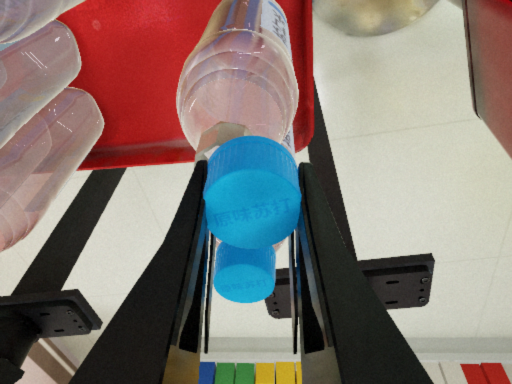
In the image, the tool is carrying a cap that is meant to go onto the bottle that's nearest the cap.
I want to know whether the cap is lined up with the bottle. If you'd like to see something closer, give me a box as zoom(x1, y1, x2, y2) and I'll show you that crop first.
zoom(140, 70, 350, 280)
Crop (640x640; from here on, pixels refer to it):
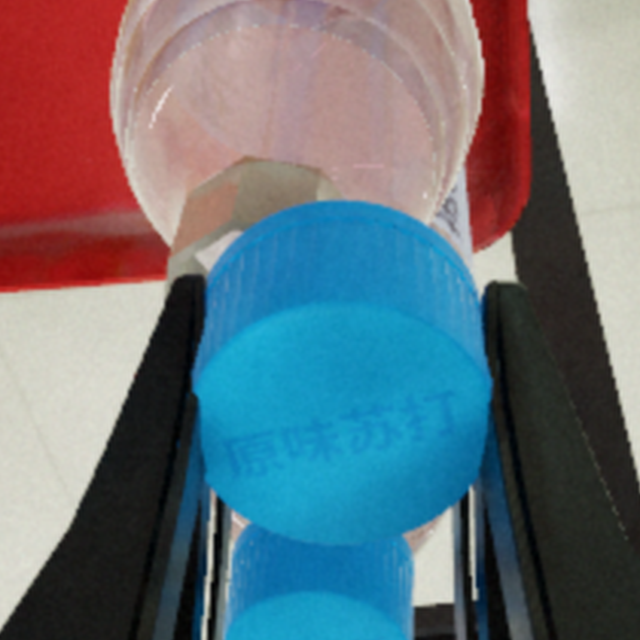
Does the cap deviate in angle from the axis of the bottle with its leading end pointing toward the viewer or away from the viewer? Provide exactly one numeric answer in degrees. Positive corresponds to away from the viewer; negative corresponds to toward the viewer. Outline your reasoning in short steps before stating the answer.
Leading end at (339, 328)
10 mm back along its center line: (340, 380)
If it were straight, that would be at (335, 384)
The difference has a component of 4.9 px toward the viewer
At about 7.59 px/mm, that's 4.9 / 7.59 = 0.6 mm
Its tail end leans asin(0.6 / 10) = 3° that way, so its leading end points away from the viewer
=> 3
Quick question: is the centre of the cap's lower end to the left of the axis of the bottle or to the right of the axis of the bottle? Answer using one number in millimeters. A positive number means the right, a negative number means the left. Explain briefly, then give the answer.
Leading end at (339, 328), bottle at (260, 307)
Gap along the axis ≈ 14.9 mm
Pushed straight on, it lands at (345, 256)
Its miss has a component of 77.8 px to the right
Scale that way ≈ 8.16 px/mm
Offset = 77.8 / 8.16 = 9.5 mm
=> 9.5
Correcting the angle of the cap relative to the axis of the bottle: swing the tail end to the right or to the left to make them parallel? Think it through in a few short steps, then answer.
Leading end at (339, 328)
10 mm back along its center line: (340, 380)
If it were straight, that would be at (335, 384)
The difference has a component of 4.3 px to the right
At about 9.68 px/mm, that's 4.3 / 9.68 = 0.4 mm
Its tail end leans asin(0.4 / 10) = 2° that way, so its leading end points to the left
=> Left
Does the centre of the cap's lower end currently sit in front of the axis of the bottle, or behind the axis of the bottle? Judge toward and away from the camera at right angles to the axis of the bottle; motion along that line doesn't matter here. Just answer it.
In front
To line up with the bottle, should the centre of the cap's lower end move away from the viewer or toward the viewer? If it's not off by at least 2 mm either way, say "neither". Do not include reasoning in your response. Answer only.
Away
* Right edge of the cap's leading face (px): (479, 342)
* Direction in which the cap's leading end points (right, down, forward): [-0.02, -0.57, 0.82]
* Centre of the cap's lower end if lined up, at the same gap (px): (247, 381)
